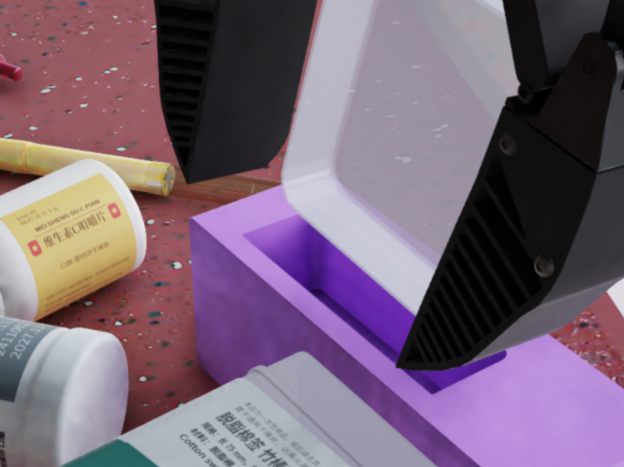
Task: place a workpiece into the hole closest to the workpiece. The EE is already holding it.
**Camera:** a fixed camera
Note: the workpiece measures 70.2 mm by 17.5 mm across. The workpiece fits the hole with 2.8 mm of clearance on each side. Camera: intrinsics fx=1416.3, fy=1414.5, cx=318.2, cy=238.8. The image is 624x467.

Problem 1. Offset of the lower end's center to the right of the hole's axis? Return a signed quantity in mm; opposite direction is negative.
+6.5

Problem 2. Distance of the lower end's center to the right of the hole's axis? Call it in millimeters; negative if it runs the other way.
+6.5

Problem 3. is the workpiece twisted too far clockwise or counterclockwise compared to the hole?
counterclockwise

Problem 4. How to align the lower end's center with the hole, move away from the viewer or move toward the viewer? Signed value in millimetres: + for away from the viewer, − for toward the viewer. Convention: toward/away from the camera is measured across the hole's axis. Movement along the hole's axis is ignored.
+7.2

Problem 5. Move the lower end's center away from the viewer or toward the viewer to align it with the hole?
away

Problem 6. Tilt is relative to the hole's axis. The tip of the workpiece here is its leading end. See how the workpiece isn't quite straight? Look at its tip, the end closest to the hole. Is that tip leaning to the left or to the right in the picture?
Left

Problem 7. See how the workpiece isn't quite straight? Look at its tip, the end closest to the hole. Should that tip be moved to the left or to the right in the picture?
Right

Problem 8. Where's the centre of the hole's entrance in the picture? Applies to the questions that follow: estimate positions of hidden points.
x=369, y=291

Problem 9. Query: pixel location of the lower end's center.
x=398, y=268

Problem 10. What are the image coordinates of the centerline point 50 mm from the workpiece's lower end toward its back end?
x=457, y=79

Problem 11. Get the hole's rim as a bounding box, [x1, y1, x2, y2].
[241, 206, 513, 394]

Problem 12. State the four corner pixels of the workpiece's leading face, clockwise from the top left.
x=283, y=202, x=337, y=187, x=520, y=340, x=467, y=362

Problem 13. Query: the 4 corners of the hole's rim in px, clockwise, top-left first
x=241, y=234, x=316, y=206, x=513, y=355, x=431, y=394

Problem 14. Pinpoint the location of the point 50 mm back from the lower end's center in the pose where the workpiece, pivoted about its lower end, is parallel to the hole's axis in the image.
x=405, y=71

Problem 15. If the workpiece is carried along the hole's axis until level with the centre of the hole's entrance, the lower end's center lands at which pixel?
x=396, y=310
